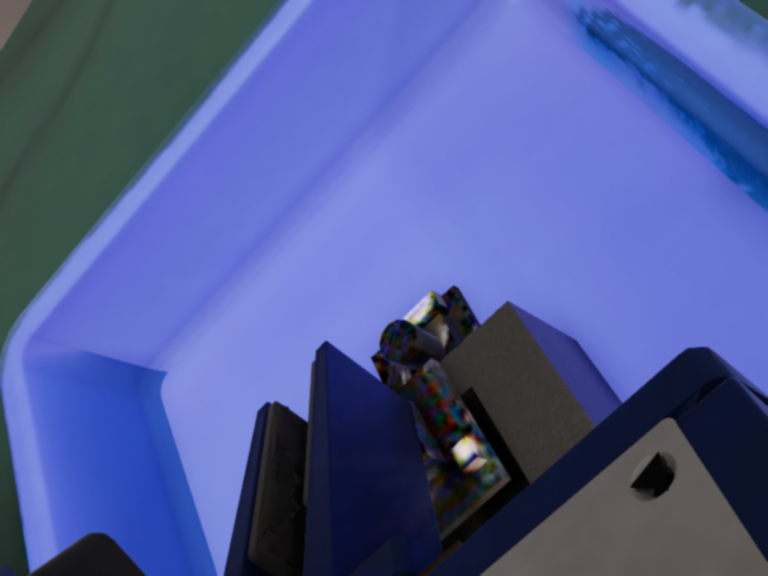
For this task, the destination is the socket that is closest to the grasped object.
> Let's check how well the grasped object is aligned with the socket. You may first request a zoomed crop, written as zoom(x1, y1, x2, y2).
zoom(190, 106, 660, 576)
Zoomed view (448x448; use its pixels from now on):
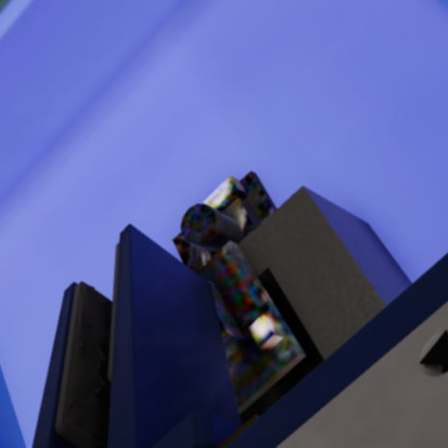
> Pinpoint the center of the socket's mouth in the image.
(246, 379)
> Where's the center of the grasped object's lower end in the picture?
(218, 343)
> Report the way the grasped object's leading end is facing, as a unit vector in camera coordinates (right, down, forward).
[0.63, 0.33, 0.70]
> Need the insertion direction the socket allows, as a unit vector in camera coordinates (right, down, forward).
[0.61, 0.30, 0.73]
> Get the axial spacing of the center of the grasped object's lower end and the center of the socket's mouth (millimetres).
1.4
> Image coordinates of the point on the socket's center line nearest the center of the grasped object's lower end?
(243, 378)
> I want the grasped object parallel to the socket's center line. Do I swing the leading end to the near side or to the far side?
Far side
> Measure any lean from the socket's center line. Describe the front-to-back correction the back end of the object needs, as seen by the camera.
Leaning toward the camera
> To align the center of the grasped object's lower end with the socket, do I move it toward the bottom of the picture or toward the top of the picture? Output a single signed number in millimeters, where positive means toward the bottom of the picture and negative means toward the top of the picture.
7.2
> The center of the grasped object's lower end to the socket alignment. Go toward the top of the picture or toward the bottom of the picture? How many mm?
7.2 mm down
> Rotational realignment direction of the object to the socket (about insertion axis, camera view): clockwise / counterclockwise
clockwise
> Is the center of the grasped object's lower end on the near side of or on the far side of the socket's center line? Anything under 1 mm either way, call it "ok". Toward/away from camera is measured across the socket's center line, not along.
Far side
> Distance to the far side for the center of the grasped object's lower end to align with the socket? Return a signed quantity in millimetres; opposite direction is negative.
-9.7
